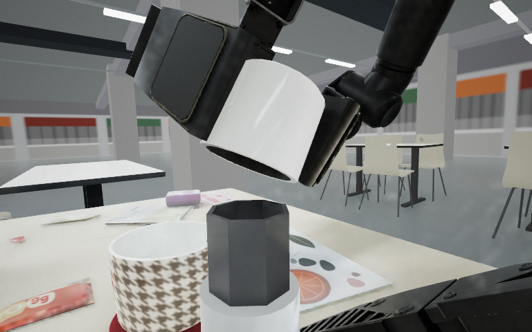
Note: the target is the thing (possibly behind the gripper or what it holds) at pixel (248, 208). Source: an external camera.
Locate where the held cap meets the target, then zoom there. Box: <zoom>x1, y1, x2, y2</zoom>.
<zoom>130, 20, 380, 270</zoom>
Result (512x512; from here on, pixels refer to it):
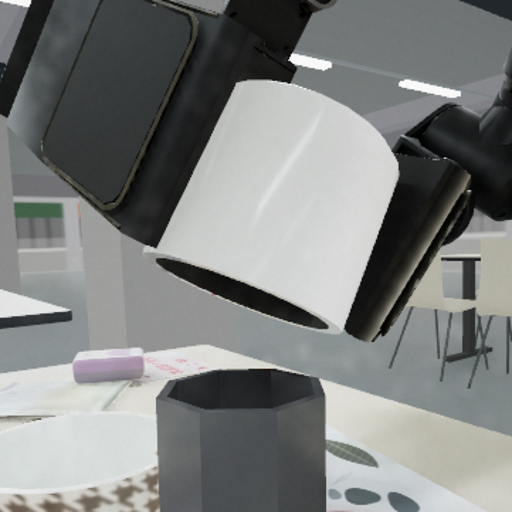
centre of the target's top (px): (242, 387)
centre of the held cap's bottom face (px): (242, 295)
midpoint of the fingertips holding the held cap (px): (308, 203)
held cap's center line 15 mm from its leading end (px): (279, 202)
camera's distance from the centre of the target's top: 7.9 cm
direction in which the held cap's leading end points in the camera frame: [-0.36, 0.92, -0.13]

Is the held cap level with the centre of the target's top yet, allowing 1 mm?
no
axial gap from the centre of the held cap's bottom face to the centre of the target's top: 13.4 mm
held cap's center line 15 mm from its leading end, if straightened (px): (240, 190)
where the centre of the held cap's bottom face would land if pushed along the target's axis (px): (244, 386)

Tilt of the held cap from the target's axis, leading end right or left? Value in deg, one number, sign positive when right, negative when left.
-22

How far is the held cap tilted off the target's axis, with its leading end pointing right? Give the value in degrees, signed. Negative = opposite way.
-22

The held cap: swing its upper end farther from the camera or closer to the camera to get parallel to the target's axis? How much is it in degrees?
12° closer

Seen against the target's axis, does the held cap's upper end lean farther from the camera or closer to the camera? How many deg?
12° farther

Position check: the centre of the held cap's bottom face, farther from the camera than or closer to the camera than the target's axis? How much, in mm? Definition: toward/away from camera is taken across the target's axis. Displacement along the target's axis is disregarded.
0.1 mm farther

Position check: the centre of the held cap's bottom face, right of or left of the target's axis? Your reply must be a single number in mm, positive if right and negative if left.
0.3

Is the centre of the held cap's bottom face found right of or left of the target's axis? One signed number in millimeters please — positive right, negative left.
0.3
